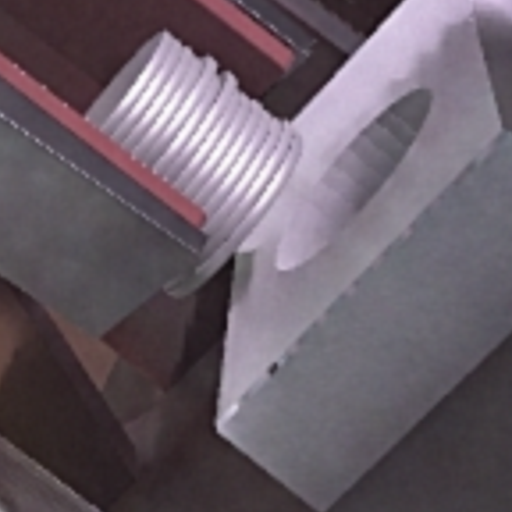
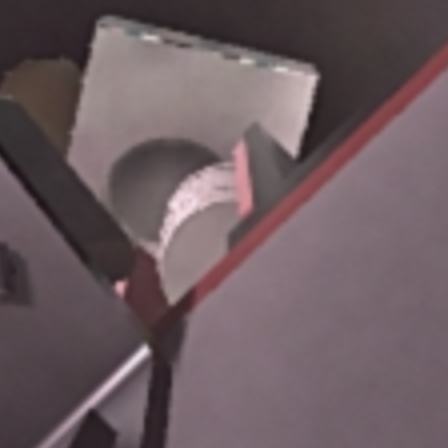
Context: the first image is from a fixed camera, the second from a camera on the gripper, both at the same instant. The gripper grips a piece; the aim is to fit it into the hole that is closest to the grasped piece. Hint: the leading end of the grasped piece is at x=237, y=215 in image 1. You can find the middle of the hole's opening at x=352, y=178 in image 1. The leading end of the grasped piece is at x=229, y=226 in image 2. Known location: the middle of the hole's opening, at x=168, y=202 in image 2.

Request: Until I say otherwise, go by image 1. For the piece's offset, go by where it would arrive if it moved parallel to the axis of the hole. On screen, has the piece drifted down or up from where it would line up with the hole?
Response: Down

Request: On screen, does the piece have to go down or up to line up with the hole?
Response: Up
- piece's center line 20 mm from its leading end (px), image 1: x=108, y=114
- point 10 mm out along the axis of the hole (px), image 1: x=289, y=125
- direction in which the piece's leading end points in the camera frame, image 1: [0.79, 0.61, 0.09]
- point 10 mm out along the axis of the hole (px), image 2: x=164, y=218
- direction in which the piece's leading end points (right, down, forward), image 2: [-0.04, -0.14, 0.99]
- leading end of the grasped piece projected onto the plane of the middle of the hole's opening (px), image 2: x=230, y=214
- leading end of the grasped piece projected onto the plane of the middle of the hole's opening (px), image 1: x=282, y=252
